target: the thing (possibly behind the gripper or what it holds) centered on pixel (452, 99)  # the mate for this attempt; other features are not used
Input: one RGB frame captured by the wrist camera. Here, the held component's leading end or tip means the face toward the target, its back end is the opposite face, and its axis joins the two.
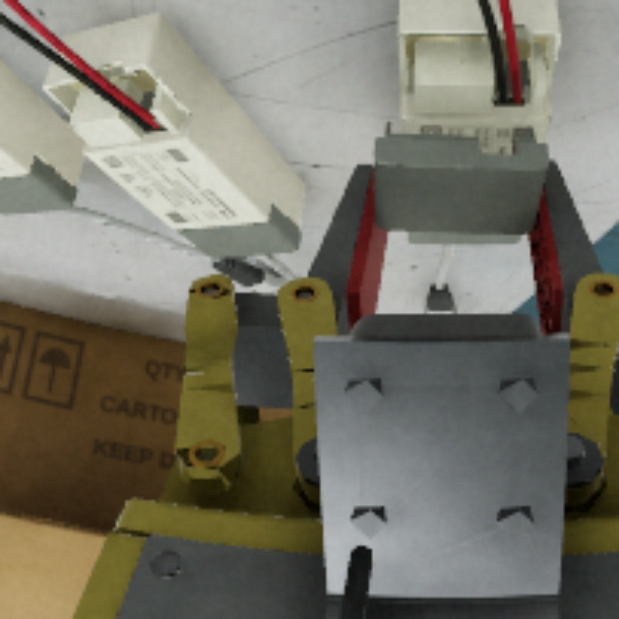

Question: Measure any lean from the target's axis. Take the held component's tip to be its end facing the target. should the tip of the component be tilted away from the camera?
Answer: no

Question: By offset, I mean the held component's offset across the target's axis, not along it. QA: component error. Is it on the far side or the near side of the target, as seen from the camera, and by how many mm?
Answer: Far side, 6 mm

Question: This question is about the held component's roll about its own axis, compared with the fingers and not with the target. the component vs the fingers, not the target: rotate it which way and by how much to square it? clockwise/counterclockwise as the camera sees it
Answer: counterclockwise, 5°

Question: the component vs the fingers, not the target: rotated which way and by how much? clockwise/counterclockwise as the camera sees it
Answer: clockwise, 5°
